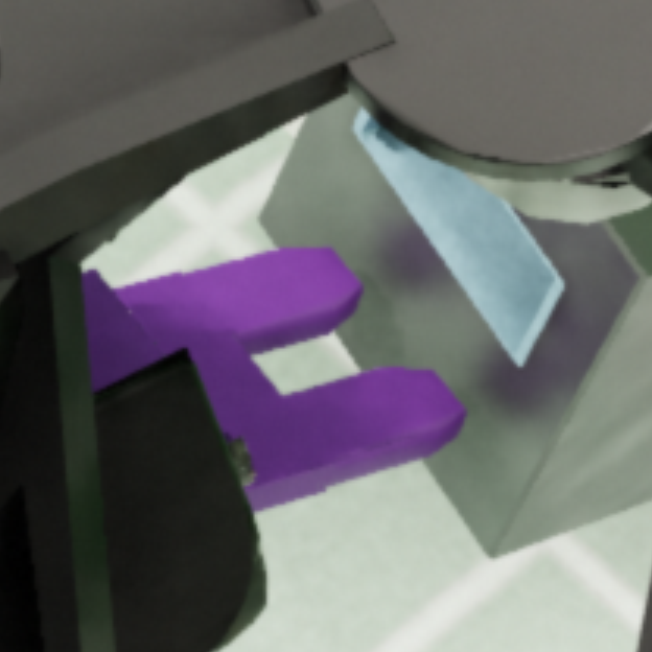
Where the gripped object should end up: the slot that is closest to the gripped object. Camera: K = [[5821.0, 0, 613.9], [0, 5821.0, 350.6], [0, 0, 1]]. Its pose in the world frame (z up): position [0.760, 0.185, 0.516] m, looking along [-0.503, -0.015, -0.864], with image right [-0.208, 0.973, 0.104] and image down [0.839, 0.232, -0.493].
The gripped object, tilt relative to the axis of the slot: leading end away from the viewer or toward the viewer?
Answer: Away
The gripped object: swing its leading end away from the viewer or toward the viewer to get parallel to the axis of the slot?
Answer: Toward
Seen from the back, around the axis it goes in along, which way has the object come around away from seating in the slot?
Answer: Counterclockwise
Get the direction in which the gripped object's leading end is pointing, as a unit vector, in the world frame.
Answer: [-0.65, 0.68, -0.33]
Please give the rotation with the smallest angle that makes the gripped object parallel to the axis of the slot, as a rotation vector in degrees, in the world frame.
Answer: [3, 3, 1]
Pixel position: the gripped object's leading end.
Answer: (396, 338)
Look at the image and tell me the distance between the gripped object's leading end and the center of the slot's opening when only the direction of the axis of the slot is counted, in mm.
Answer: 2.1
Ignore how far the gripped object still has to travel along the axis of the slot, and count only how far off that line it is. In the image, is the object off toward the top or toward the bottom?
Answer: Bottom
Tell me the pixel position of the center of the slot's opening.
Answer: (456, 205)
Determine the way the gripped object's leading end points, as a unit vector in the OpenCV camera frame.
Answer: [0.76, -0.23, 0.61]
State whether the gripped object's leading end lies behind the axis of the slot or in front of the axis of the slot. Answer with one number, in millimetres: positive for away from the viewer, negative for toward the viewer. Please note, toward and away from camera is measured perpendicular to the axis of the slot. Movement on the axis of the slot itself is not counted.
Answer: 13.5
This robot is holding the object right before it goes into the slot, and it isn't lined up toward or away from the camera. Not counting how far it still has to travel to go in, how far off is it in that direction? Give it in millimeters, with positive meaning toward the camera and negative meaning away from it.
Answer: -13.5 mm
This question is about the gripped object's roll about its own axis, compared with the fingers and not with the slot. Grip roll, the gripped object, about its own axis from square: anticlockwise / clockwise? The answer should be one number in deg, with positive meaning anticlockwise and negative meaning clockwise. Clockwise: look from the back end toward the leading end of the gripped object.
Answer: 21
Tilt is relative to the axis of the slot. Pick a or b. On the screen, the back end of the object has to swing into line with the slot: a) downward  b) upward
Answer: a
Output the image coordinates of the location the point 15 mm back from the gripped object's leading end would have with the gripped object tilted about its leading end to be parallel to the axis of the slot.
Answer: (263, 384)
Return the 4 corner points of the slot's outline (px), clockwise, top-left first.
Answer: (398, 54), (556, 277), (514, 355), (360, 134)
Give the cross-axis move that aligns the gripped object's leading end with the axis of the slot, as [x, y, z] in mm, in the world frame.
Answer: [-4.8, 1.6, 15.9]
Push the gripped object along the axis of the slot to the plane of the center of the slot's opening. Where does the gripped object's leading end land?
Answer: (414, 332)
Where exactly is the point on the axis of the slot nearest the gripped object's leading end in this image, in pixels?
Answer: (438, 211)
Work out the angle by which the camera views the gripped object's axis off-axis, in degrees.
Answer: 55
